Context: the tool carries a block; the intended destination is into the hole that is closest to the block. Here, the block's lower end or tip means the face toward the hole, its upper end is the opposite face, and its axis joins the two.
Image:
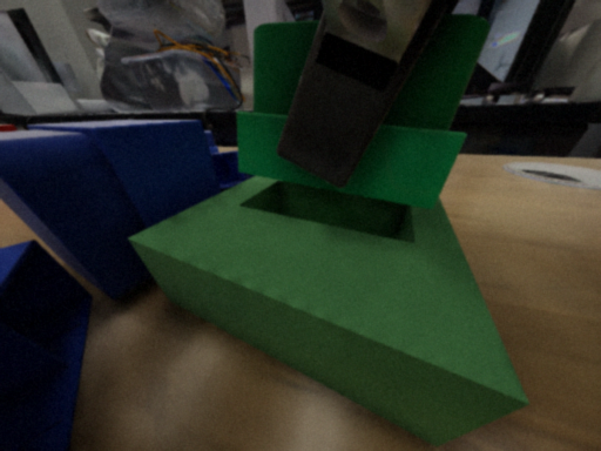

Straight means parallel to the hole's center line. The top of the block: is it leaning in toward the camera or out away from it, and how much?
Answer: Out away from the camera, 8 degrees
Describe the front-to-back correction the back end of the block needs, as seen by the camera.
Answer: Leaning toward the camera
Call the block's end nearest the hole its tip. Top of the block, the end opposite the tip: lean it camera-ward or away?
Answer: Camera-ward
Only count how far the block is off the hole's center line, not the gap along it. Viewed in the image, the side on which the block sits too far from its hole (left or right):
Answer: Right
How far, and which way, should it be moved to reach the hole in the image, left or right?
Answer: 1.8 mm left
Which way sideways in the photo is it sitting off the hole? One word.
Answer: right
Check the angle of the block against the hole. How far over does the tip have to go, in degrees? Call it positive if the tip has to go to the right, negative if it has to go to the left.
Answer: +6°
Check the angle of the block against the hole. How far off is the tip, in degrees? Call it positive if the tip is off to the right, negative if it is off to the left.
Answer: -6°
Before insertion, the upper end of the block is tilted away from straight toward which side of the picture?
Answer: Right
